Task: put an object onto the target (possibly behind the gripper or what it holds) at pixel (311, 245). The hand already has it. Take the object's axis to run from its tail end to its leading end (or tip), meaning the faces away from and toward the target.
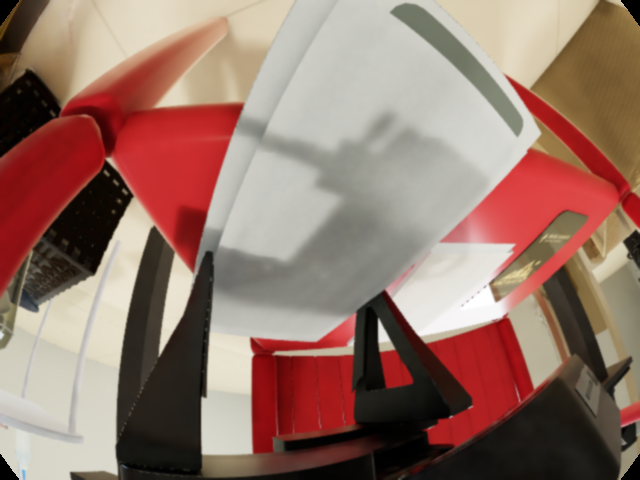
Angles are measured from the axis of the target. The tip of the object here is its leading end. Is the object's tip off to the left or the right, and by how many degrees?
The left, 2°
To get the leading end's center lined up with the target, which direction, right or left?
Left
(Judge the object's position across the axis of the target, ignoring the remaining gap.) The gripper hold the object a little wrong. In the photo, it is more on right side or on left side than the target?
Right side
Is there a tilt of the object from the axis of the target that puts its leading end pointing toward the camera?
No
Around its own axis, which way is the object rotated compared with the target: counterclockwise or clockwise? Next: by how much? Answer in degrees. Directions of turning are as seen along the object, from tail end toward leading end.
Clockwise, 1°
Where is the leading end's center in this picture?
(329,255)
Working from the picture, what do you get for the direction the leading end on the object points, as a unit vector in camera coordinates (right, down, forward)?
[-0.15, -0.75, 0.65]
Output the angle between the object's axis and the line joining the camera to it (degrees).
53°
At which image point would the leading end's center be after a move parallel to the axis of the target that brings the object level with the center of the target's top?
(327,245)
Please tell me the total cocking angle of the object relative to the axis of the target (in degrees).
3°
